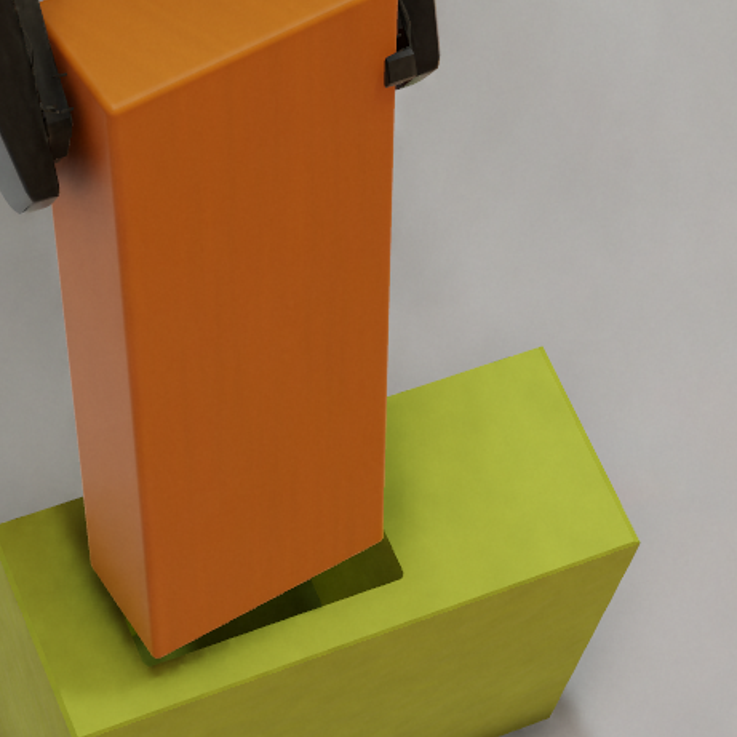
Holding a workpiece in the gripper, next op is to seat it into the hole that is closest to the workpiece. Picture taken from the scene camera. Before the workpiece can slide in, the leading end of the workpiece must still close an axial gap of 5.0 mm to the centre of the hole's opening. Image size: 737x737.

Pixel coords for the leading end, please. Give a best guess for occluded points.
[237, 553]

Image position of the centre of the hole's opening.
[248, 556]

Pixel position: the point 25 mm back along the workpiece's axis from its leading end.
[232, 420]

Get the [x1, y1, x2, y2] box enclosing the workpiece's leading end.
[88, 448, 385, 663]

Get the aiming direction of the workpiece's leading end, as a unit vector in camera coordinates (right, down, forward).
[-0.02, 0.61, 0.79]

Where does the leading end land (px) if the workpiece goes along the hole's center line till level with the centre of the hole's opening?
[233, 571]

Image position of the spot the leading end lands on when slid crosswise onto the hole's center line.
[253, 538]

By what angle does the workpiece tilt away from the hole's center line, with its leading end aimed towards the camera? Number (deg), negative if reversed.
7

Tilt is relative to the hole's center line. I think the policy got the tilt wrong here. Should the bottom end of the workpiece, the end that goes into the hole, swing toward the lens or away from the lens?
away

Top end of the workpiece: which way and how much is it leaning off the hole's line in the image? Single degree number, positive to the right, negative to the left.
-9°

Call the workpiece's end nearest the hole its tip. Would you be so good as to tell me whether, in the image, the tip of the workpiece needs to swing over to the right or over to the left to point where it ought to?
It needs to swing 9° over to the left.

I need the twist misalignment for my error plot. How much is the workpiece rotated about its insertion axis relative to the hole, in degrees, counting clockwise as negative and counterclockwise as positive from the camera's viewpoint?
8°

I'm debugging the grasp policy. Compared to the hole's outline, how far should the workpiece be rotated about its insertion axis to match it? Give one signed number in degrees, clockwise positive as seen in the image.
8°

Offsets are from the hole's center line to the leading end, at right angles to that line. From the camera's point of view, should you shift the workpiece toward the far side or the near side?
The far side

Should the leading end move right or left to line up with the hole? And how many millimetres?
1.2 mm right

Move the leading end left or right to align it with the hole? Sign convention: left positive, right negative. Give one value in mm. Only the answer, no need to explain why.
-1.2

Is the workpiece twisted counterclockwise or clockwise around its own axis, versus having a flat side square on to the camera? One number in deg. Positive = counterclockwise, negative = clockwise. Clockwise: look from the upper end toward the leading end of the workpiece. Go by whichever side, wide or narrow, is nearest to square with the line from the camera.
29
